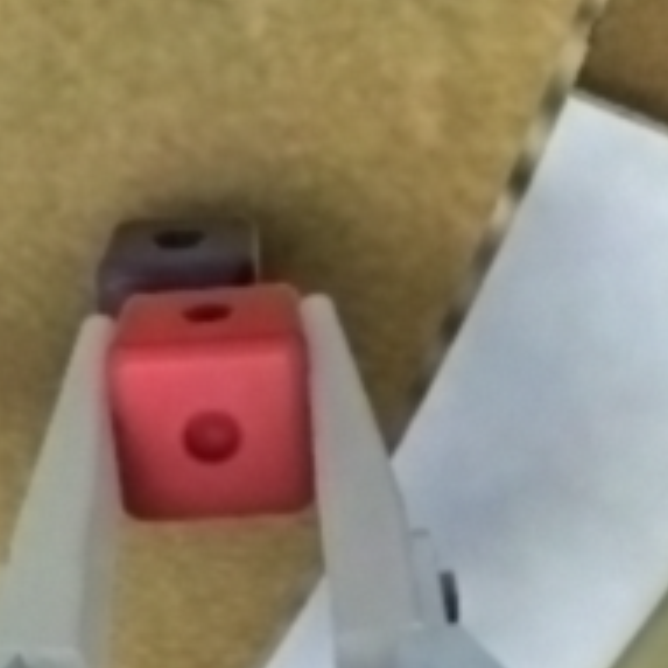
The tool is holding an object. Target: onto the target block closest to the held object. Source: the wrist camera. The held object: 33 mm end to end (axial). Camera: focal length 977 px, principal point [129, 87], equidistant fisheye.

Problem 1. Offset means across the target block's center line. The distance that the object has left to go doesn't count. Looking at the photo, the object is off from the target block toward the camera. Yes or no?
Yes
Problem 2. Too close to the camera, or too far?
Too close.
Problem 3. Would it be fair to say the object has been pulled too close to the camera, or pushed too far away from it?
pulled
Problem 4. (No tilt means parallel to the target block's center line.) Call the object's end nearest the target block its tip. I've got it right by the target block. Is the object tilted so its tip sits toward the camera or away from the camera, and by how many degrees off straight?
Tip away from the camera, 7°
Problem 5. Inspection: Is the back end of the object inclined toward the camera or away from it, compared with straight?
The back end is inclined 7° toward the camera.
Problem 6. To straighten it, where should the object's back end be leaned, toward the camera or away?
It should be leaned away from the camera.
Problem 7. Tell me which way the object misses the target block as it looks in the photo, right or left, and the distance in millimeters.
Right, 8.6 millimeters
